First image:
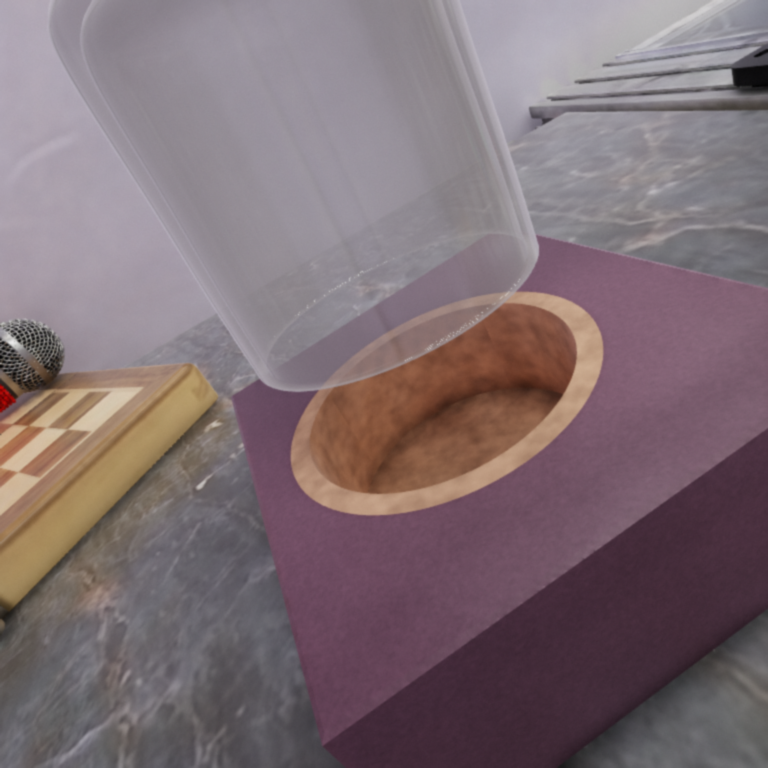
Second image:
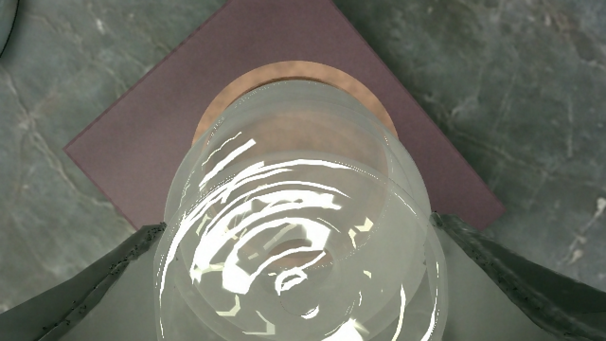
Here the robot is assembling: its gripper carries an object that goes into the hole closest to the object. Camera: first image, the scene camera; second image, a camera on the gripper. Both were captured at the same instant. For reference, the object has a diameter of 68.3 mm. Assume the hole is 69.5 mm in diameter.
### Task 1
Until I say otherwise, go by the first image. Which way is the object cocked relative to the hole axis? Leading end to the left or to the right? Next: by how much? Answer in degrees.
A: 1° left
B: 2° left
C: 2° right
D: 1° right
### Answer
B
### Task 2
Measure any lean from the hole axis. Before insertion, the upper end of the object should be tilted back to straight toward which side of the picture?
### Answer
Left
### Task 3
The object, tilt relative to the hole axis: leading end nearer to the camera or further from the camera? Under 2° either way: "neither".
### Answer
Nearer
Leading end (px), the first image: (391, 302)
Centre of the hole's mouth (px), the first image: (433, 384)
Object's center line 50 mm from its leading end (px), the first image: (283, 73)
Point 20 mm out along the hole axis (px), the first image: (398, 318)
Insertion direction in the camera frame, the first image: [0.44, 0.76, 0.49]
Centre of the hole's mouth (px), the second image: (296, 168)
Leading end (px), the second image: (296, 178)
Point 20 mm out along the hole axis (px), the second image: (296, 175)
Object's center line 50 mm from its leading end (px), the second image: (297, 215)
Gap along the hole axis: 24.1 mm
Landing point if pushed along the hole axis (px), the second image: (296, 170)
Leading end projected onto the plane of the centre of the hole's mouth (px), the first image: (433, 383)
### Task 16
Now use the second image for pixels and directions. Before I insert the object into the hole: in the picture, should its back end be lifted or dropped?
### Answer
Lifted
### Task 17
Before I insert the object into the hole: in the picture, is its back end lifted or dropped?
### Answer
Dropped
